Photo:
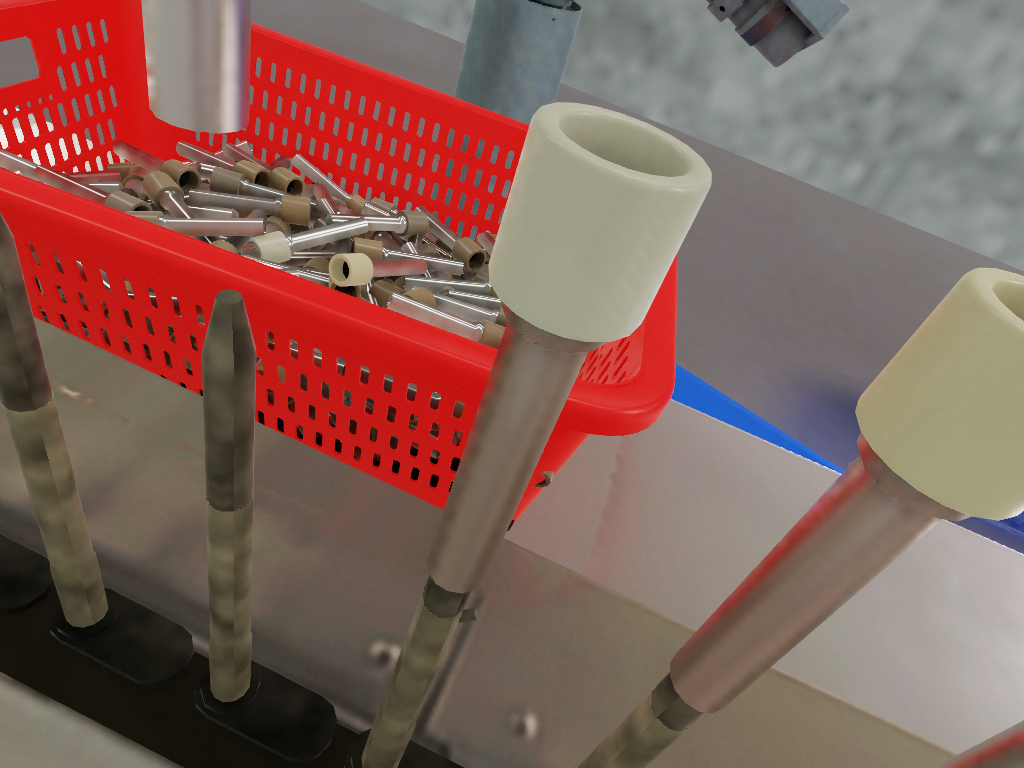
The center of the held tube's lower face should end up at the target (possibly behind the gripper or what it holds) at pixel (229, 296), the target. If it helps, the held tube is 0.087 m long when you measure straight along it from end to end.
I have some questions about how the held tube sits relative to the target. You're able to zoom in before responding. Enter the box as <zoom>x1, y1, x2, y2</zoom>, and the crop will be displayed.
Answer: <zoom>0, 0, 420, 420</zoom>
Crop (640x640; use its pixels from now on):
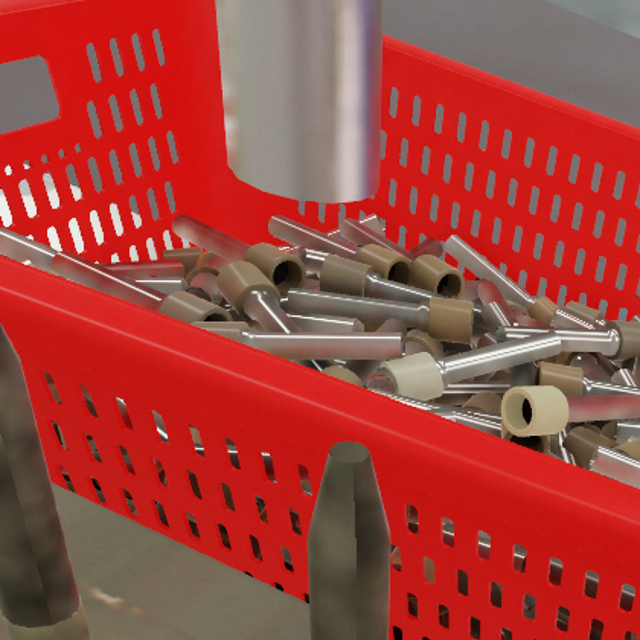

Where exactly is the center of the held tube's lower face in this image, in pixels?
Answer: (306, 173)

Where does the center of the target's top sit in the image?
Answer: (349, 452)

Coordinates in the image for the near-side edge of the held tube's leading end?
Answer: (305, 201)

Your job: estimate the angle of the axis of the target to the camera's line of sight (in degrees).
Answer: 54

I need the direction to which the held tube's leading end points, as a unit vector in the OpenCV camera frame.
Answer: [-0.27, 0.75, 0.61]

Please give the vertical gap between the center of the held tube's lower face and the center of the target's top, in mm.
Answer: 28.9

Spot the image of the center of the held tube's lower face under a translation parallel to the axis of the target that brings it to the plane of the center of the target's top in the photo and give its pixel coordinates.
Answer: (314, 441)

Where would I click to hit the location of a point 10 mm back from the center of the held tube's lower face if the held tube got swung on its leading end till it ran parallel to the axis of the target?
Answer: (302, 53)

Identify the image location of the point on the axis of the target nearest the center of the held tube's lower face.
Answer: (348, 187)

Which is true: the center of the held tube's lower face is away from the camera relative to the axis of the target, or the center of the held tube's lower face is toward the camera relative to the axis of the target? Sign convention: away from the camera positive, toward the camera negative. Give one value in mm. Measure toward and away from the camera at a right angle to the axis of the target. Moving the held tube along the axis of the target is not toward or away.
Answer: 1.7

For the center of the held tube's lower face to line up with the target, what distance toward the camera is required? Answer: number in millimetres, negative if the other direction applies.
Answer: 1.7

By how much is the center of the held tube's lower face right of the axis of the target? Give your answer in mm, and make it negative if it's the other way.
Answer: -3.3

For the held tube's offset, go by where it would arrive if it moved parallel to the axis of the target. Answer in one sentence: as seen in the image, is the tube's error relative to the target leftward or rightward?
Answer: Its error is leftward.

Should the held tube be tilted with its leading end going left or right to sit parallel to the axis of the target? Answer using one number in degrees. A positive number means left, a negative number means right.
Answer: 0
